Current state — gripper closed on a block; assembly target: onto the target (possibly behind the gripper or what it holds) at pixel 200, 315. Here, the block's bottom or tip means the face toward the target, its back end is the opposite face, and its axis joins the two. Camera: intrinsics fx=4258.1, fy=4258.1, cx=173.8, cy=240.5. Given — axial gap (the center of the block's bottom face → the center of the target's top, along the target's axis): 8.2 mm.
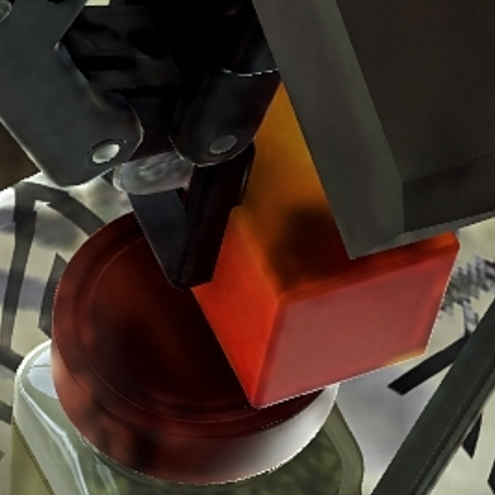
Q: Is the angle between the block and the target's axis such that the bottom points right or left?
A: Left
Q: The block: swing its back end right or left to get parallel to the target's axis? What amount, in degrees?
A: 4° left
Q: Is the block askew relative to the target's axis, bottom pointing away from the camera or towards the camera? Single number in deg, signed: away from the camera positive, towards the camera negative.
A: +1
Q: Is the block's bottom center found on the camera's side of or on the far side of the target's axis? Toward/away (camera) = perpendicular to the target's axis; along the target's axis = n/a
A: Far side
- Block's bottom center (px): [255, 225]
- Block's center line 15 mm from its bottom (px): [270, 167]
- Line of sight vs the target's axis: 35°
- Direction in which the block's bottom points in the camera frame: [-0.12, 0.56, 0.82]
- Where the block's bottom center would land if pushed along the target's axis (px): [251, 257]
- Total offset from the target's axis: 13.5 mm
